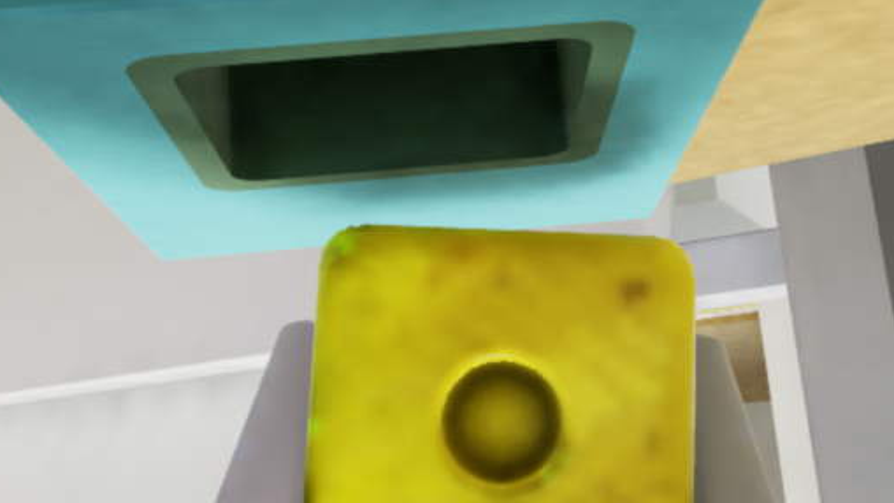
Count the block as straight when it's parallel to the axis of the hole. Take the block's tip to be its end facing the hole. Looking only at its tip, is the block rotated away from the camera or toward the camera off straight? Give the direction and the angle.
Toward the camera, 6°
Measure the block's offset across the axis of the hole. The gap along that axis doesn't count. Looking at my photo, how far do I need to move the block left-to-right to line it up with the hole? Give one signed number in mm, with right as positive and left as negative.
-11 mm
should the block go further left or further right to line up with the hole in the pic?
further left
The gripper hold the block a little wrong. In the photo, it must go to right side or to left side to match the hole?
Left side
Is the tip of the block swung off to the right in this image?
Yes.
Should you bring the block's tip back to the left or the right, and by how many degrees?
The left, 8°
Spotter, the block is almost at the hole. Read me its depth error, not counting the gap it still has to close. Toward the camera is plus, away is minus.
-10 mm
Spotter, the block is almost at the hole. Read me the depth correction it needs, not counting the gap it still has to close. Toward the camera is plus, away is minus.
+10 mm
